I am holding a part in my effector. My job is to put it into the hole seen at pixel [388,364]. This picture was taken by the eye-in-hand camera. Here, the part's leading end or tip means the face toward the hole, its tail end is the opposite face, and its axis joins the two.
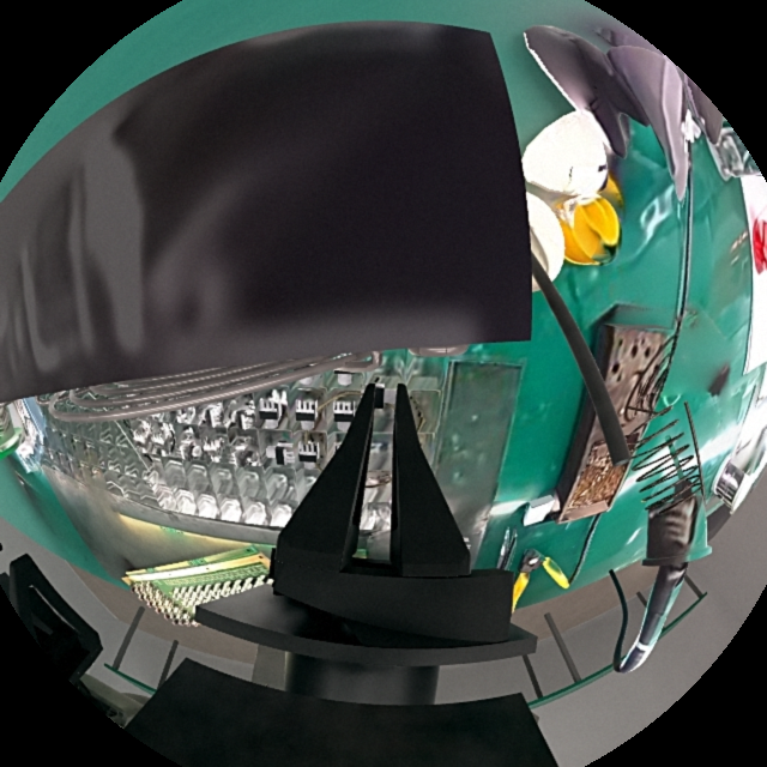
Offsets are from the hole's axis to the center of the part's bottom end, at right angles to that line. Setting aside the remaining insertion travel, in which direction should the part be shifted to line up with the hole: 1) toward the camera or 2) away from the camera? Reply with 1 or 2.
1
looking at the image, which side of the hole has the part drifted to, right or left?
left
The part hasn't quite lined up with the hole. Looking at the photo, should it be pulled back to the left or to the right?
It should be pulled back to the right.
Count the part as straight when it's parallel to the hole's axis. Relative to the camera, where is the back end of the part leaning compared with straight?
Toward the camera
